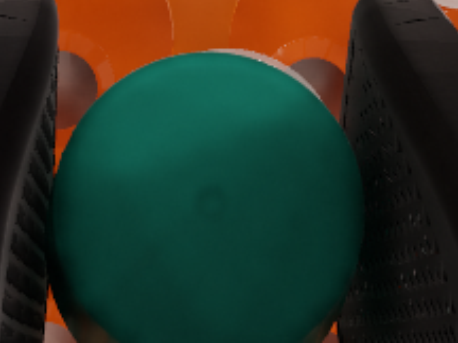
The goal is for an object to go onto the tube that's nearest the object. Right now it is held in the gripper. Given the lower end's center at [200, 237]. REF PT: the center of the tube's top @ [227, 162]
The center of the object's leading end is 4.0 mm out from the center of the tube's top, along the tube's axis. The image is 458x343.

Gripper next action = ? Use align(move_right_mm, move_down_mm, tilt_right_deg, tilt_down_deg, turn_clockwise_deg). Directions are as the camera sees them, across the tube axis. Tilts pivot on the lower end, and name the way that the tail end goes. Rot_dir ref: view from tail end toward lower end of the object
align(2.0, -5.3, -1, 10, 0)
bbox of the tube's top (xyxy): [112, 49, 339, 283]
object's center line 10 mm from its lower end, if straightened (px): [207, 233]
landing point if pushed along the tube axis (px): [198, 239]
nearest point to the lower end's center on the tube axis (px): [231, 158]
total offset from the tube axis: 0.0057 m
